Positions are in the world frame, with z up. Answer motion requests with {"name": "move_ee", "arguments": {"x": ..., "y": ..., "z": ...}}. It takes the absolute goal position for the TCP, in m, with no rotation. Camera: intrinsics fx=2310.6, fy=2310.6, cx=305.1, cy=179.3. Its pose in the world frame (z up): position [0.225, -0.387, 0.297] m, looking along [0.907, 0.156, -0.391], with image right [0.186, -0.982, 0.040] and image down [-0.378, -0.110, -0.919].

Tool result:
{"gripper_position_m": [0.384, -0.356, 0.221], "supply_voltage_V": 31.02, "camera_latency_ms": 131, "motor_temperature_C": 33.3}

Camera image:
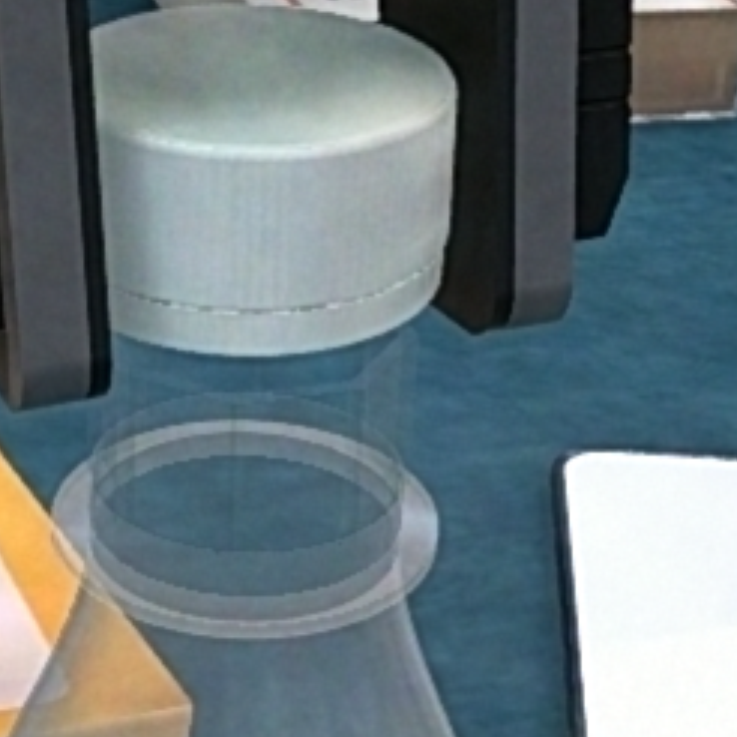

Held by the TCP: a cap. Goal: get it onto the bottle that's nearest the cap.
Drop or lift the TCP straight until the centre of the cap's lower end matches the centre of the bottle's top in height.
{"name": "move_ee", "arguments": {"x": 0.384, "y": -0.356, "z": 0.217}}
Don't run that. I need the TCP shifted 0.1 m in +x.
{"name": "move_ee", "arguments": {"x": 0.484, "y": -0.356, "z": 0.221}}
